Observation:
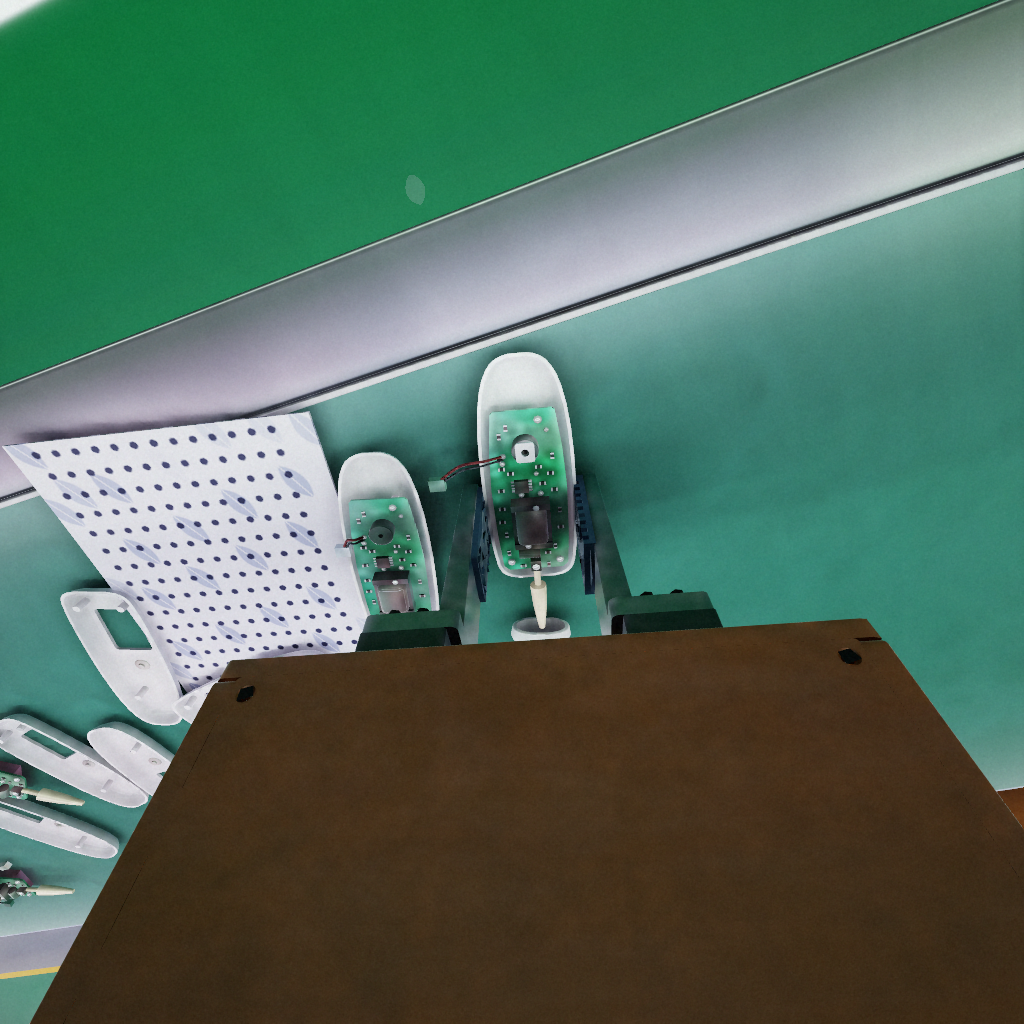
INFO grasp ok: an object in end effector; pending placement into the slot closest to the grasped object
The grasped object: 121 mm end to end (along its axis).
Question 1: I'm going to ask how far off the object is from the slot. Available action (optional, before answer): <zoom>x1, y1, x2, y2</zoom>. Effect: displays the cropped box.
<zoom>490, 570, 590, 670</zoom>
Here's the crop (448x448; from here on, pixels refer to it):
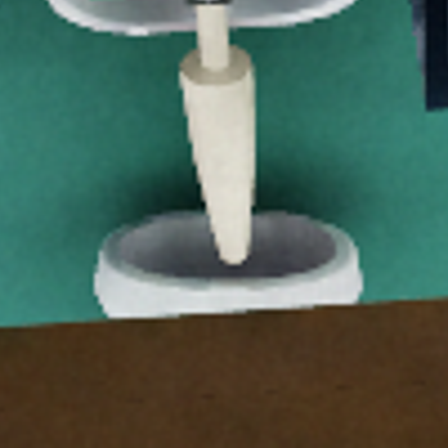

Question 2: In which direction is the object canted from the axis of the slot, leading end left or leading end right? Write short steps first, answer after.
Leading end at (233, 253)
30 mm back along its center line: (211, 19)
If it were straight, that would be at (236, 17)
The difference has a component of 25.3 px left
At about 10.68 px/mm, that's 25.3 / 10.68 = 2.4 mm
Its rear end leans asin(2.4 / 30) = 5° that way, so its leading end points right
Final answer: right
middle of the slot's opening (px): (228, 247)
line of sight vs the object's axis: 46°
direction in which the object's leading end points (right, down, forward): [0.10, 0.85, 0.52]

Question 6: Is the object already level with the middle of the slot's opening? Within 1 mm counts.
yes
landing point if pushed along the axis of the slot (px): (233, 258)
